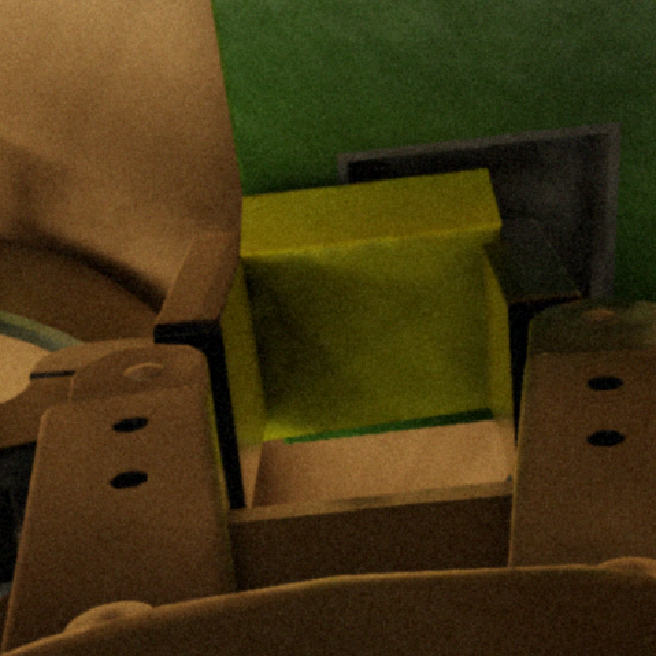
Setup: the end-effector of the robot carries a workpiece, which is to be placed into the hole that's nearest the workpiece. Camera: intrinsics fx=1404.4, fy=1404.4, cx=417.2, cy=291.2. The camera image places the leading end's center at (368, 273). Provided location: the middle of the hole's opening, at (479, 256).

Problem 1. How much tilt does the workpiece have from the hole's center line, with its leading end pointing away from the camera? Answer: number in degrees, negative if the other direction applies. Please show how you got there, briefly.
If it were straight, the workpiece would be seen about 26° from end-on
It's seen about 32° from end-on
Its tail end leans 32 - 26 = 6° further from the camera, so its leading end points nearer to the camera
Answer: -6
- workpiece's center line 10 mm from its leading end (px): (372, 318)
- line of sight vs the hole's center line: 26°
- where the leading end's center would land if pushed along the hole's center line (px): (368, 266)
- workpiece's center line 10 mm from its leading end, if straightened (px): (371, 310)
